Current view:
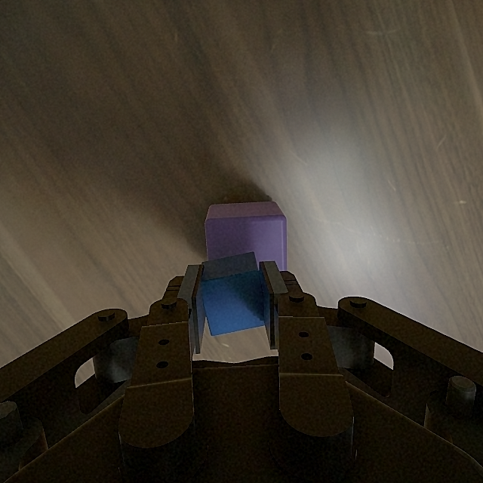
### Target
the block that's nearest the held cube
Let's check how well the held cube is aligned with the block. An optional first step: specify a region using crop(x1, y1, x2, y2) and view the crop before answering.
crop(140, 150, 340, 350)
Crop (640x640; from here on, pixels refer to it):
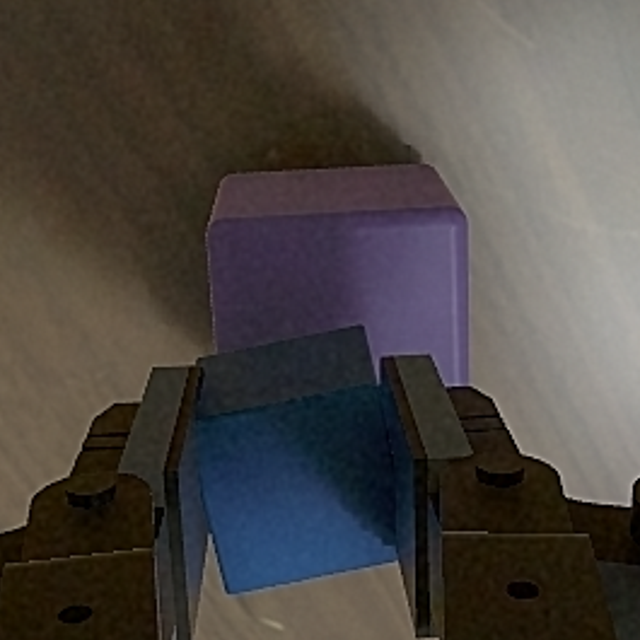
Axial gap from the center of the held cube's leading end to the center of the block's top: 1.72 cm
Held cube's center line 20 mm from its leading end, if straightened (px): (298, 478)
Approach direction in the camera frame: [-0.03, -0.29, 0.96]
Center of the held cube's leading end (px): (296, 418)

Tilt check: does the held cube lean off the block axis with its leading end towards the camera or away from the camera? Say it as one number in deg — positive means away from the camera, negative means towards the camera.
1

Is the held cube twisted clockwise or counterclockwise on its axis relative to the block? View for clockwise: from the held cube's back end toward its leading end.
Counterclockwise
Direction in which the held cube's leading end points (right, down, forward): [-0.04, -0.28, 0.96]
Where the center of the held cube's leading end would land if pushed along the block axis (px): (296, 375)

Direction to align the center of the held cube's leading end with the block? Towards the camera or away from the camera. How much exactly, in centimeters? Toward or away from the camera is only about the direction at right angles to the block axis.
Towards, 0.52 cm
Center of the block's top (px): (342, 341)
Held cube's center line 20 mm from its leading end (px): (299, 476)
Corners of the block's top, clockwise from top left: (207, 226), (466, 212), (469, 449), (226, 463)
